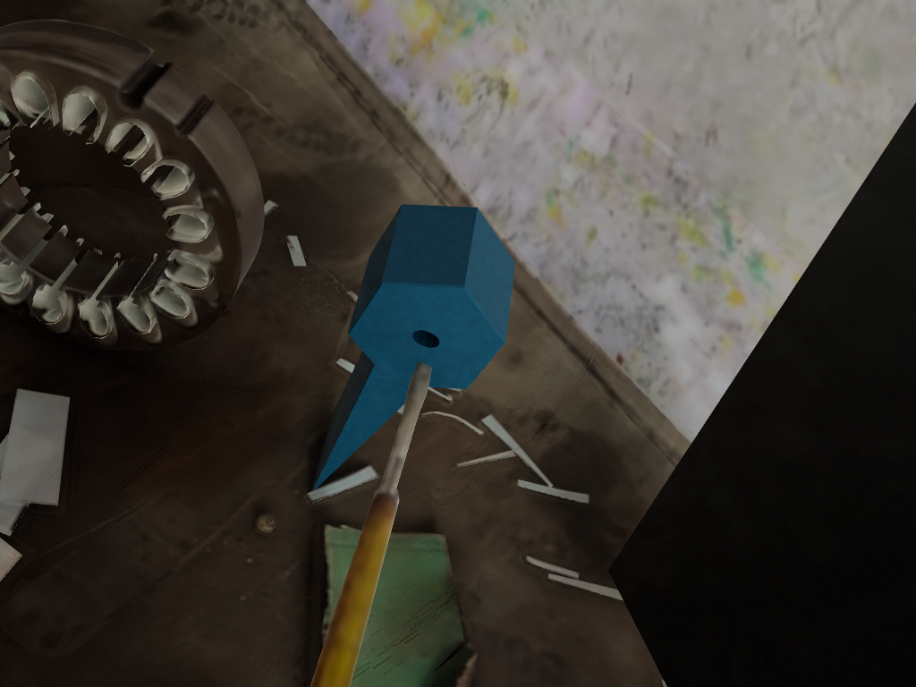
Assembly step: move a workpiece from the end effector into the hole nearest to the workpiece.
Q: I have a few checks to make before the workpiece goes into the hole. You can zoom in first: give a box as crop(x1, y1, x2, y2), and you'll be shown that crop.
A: crop(300, 260, 510, 470)
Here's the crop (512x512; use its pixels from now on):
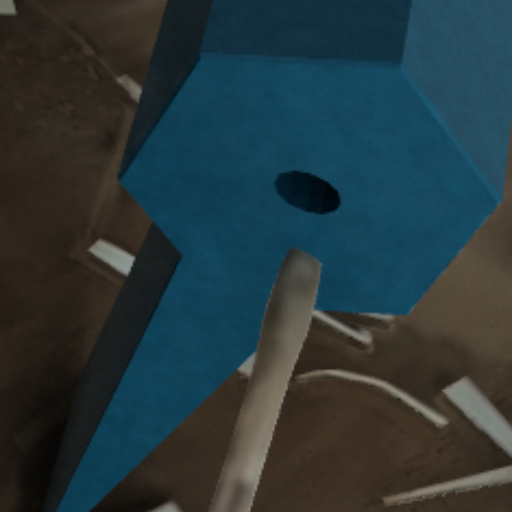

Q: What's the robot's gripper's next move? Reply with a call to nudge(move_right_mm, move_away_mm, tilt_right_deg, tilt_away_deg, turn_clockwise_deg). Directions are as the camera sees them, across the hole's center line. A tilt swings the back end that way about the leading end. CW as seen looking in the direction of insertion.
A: nudge(-1.1, 4.6, 3, 9, 0)

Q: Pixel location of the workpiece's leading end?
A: (305,254)

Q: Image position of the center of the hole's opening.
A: (307,192)

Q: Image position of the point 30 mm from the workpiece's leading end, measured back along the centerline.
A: (251,439)

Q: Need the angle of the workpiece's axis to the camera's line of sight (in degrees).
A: 36°

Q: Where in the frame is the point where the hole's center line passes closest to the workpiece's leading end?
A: (289,283)

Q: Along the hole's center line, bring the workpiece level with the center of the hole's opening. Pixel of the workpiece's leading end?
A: (323,163)
